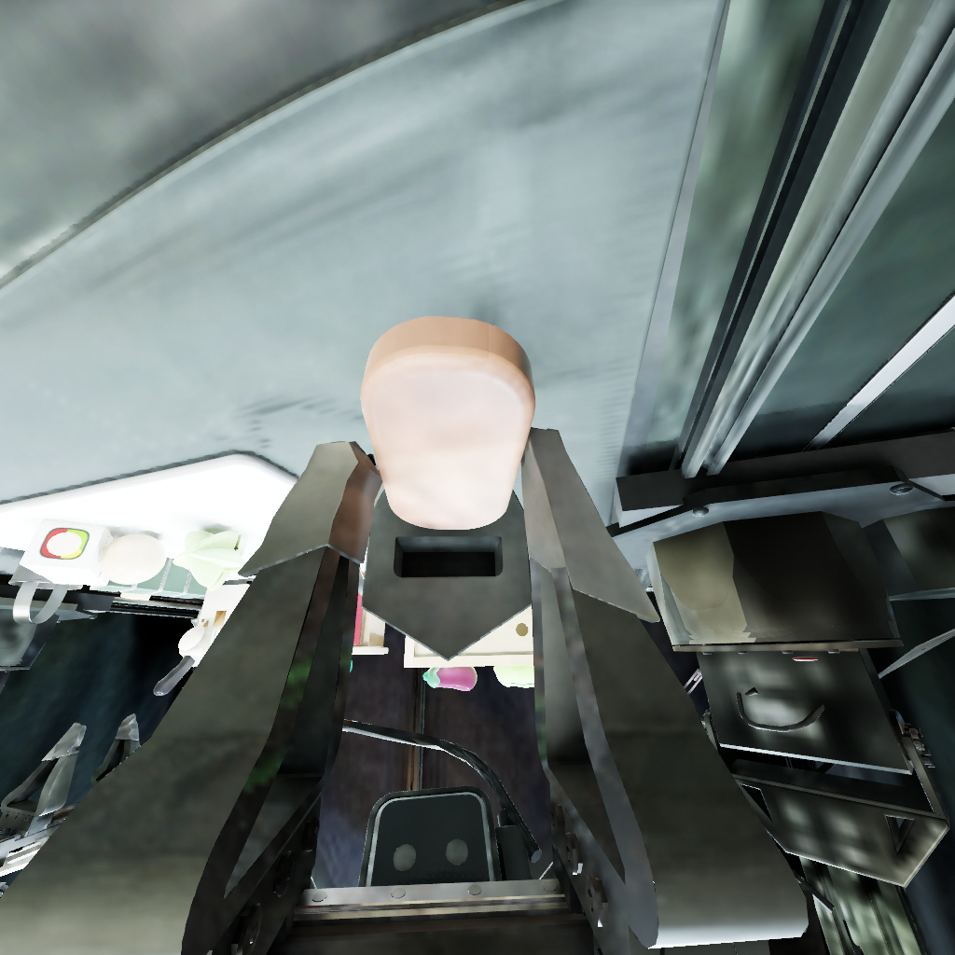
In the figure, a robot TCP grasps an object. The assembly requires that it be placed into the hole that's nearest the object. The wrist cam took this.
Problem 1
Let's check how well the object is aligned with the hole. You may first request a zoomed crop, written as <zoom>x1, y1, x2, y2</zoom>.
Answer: <zoom>280, 280, 690, 690</zoom>
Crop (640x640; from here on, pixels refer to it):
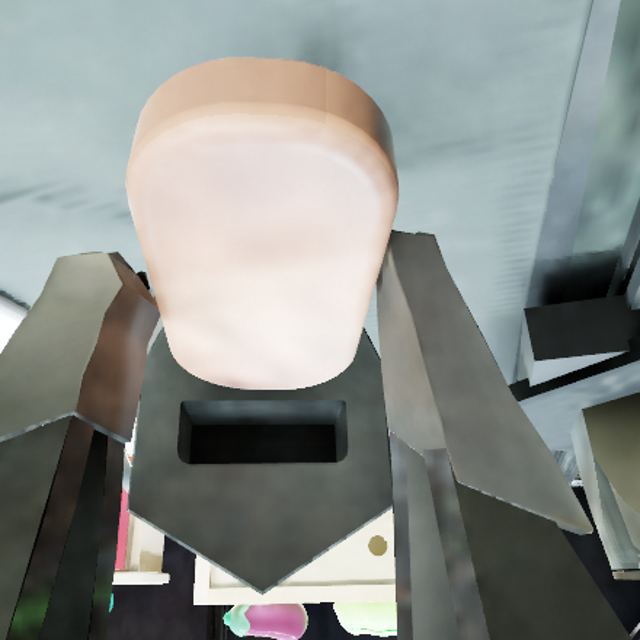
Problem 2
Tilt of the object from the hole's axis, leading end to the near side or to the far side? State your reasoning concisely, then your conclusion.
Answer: If it were straight, the object would be seen about 19° from end-on
It's seen about 26° from end-on
Its tail end leans 26 - 19 = 7° to the far side, so its leading end points to the near side
=> near side
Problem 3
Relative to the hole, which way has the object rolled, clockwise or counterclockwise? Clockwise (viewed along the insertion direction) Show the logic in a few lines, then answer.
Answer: Across its leading end, its midline runs from (223, 368) to (305, 370)
Matched to the hole, that would run from (223, 369) to (305, 369)
So it's rolled about 2° clockwise
=> clockwise
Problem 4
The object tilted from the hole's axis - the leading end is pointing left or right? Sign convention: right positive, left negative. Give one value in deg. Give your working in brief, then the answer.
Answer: Leading end at (264, 369)
50 mm back along its center line: (264, 198)
If it were straight, that would be at (265, 236)
The difference has a component of 0.5 px left
At about 7.83 px/mm, that's 0.5 / 7.83 = 0.1 mm
Its tail end leans asin(0.1 / 50) = 0° that way
=> 0
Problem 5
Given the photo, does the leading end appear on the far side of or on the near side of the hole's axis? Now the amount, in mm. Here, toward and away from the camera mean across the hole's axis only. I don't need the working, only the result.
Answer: 9.9 mm to the far side
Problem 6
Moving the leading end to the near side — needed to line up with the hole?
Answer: yes
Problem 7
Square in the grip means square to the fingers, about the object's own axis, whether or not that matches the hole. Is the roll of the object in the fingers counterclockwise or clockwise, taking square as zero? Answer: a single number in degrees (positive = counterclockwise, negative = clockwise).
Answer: -1
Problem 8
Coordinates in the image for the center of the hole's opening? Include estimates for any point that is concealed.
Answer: (263, 431)
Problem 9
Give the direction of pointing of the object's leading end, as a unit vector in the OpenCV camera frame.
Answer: [-0.07, 0.54, 0.84]
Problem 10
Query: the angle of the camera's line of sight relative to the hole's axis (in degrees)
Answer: 13
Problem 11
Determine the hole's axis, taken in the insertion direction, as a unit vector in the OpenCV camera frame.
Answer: [-0.07, 0.43, 0.90]
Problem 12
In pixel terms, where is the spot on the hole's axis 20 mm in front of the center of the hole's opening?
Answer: (263, 405)
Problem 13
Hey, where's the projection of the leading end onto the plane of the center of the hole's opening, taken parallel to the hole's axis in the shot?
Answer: (264, 387)
